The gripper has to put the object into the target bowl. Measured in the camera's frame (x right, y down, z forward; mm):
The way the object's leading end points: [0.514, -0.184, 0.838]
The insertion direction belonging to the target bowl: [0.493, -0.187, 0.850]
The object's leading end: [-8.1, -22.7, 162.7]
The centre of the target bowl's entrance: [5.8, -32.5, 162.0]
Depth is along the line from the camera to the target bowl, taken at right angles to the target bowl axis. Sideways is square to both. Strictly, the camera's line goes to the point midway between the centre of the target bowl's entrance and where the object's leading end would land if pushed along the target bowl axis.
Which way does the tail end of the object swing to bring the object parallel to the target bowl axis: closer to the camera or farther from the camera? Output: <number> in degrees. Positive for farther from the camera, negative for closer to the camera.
-1.4

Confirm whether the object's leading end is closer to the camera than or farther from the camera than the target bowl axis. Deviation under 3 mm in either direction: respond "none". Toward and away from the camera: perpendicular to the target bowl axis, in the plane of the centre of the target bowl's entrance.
Farther

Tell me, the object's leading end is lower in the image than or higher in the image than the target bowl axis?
Lower
